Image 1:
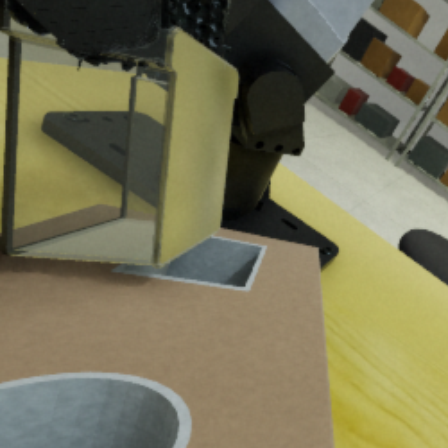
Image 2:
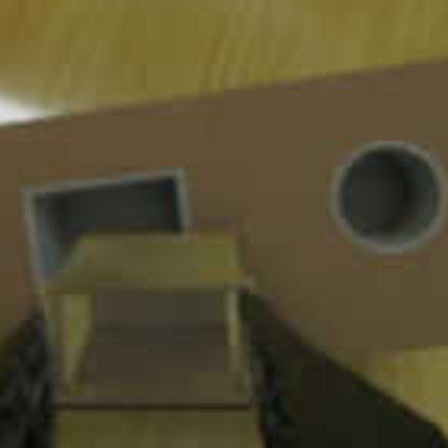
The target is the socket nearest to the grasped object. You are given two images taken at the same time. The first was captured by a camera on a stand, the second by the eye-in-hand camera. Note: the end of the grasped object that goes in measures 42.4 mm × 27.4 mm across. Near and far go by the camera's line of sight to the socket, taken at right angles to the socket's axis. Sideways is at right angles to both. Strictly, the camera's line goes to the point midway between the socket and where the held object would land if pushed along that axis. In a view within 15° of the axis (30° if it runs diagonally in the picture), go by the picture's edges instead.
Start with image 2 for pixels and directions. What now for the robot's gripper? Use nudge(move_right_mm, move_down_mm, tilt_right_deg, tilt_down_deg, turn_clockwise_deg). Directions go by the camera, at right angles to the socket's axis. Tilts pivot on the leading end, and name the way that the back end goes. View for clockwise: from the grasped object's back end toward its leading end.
nudge(-15.0, -13.1, -1, -8, -6)
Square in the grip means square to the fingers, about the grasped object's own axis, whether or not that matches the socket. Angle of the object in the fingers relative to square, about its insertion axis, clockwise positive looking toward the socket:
+5°
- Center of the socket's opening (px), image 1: (207, 255)
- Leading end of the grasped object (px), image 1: (136, 243)
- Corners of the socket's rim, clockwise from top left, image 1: (121, 269), (178, 230), (262, 247), (244, 287)
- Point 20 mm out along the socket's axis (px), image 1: (223, 198)
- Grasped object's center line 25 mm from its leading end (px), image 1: (143, 154)
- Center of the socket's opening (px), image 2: (109, 232)
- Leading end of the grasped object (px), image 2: (159, 280)
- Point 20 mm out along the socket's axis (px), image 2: (100, 238)
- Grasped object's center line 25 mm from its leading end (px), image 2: (155, 306)
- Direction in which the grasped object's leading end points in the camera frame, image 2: [0.12, -0.17, 0.98]
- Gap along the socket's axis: 5 mm
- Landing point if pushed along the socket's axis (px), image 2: (160, 277)
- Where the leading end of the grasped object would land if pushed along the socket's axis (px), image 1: (132, 259)
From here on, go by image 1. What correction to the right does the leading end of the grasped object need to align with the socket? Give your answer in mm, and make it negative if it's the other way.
17
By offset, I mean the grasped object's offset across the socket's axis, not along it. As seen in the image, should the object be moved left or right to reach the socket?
Right
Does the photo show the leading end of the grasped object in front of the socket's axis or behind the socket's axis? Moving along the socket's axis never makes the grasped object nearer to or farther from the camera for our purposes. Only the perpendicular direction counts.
In front
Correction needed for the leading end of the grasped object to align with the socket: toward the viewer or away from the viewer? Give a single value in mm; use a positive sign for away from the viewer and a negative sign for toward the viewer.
10
